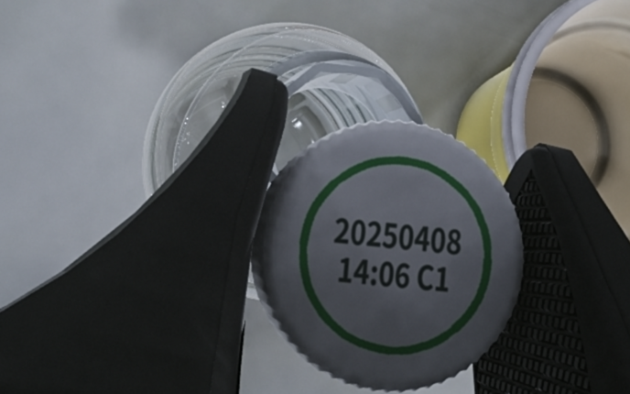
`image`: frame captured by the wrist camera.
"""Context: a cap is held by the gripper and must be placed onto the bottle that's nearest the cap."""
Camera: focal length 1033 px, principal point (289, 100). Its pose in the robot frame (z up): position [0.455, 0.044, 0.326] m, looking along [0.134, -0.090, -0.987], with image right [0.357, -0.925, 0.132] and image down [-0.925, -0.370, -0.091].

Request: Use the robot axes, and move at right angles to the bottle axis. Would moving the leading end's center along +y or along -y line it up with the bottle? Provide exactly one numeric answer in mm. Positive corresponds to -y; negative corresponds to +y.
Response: -5.0
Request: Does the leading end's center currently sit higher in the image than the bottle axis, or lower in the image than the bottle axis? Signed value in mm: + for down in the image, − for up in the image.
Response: 14.5
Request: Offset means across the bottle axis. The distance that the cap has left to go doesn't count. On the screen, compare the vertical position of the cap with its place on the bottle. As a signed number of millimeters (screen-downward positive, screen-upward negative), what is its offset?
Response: +14.5 mm
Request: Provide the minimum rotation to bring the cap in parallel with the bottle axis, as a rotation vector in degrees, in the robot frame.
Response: [2, -1, 0]
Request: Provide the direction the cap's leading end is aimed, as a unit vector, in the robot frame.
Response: [-0.02, -0.03, -1.00]
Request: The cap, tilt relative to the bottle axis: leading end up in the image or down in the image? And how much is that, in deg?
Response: down, 2°
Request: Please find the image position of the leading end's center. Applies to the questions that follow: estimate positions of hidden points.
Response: (372, 251)
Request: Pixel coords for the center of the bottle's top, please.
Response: (344, 144)
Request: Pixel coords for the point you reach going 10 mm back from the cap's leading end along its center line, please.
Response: (388, 253)
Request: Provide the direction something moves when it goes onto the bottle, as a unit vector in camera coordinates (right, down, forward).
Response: [-0.13, 0.09, 0.99]
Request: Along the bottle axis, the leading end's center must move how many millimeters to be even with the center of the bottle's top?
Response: Unclear from nearly end-on: roughly 18 to 34 mm. A look from the side would help.
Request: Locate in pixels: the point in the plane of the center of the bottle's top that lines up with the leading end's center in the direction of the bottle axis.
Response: (342, 244)
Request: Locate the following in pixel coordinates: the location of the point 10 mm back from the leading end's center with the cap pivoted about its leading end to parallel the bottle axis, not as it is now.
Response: (390, 256)
